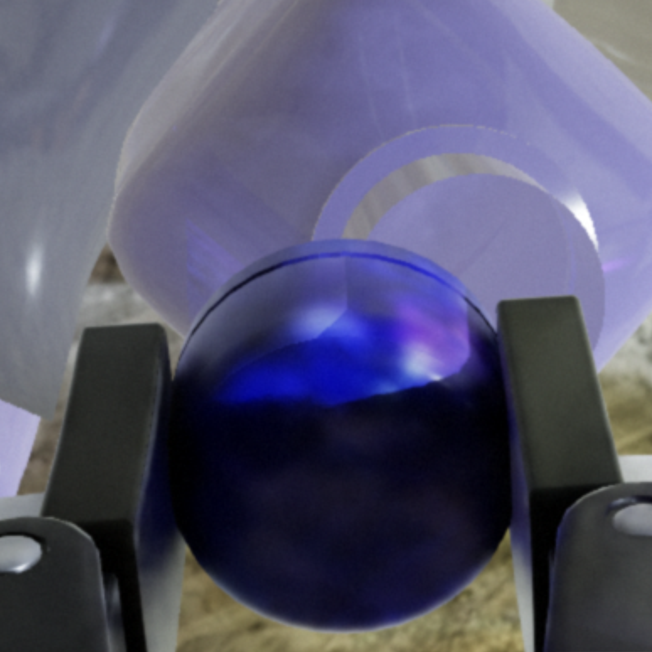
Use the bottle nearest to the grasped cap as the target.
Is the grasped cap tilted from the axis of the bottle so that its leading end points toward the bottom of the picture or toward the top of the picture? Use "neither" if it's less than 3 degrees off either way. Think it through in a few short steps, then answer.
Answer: Leading end at [343, 393]
10 mm back along its center line: [344, 444]
If it were straight, that would be at [352, 420]
The difference has a component of 24.7 px toward the bottom of the picture
At about 11.15 px/mm, that's 24.7 / 11.15 = 2.2 mm
Its rear end leans asin(2.2 / 10) = 13° that way, so its leading end points toward the top of the picture
=> up

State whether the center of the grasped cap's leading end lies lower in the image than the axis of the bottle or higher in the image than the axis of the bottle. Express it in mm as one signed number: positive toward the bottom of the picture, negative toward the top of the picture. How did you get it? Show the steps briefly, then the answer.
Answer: Leading end at [343, 393], bottle at [478, 303]
Gap along the axis ≈ 16.2 mm
Pushed straight on, it lands at [331, 354]
Its miss has a component of 46.8 px toward the bottom of the picture
Scale that way ≈ 9.85 px/mm
Offset = 46.8 / 9.85 = 4.8 mm
=> 4.8

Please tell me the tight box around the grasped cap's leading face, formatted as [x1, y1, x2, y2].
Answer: [174, 238, 509, 537]

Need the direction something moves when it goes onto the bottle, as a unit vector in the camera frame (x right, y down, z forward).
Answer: [-0.14, -0.19, 0.97]

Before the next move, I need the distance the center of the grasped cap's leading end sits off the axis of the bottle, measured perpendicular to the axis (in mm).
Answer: 15.4 mm
